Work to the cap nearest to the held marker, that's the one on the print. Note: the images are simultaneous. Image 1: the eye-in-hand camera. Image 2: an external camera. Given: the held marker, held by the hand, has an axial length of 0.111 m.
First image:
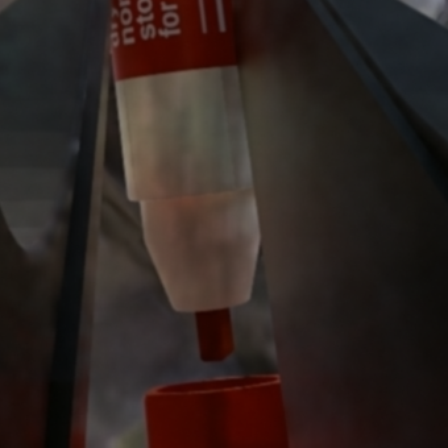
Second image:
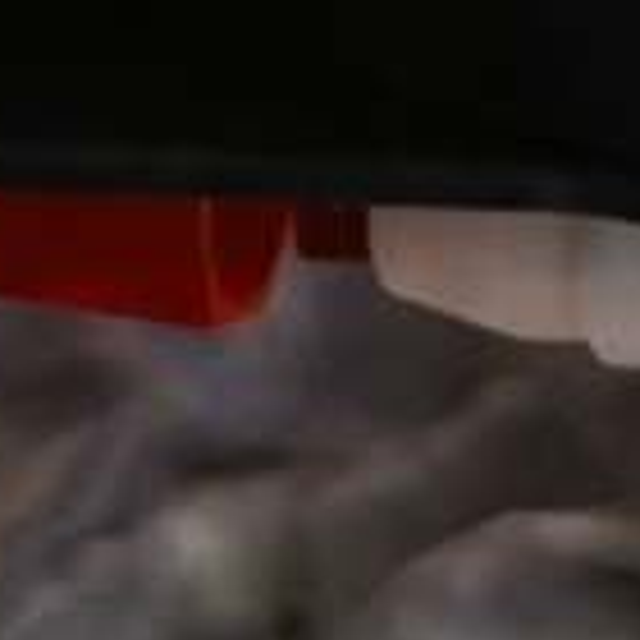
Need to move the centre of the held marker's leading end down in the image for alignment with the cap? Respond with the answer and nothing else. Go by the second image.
no
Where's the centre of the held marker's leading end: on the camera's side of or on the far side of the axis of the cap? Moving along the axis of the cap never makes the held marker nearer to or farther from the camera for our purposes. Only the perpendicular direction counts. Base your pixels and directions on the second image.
far side
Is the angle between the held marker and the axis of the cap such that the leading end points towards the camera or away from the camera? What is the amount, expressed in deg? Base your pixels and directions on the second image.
away, 4 degrees
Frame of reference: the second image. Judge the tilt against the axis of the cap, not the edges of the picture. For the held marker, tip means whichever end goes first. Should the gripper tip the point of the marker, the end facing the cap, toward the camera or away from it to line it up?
Toward the camera
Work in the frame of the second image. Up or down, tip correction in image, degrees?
Up 6°
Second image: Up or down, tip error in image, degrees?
Down 6°
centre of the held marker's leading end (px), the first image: (218, 357)
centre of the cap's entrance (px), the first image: (217, 384)
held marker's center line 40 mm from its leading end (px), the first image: (177, 17)
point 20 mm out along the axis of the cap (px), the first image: (200, 205)
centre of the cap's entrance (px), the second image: (253, 184)
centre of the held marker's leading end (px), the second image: (299, 214)
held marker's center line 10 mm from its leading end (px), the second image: (461, 213)
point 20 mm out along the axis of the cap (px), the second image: (587, 222)
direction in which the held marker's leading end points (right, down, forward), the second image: [-0.86, -0.09, 0.49]
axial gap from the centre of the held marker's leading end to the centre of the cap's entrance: 2.8 mm
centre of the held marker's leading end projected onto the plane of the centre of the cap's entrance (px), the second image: (255, 209)
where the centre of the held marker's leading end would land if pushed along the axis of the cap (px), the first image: (220, 383)
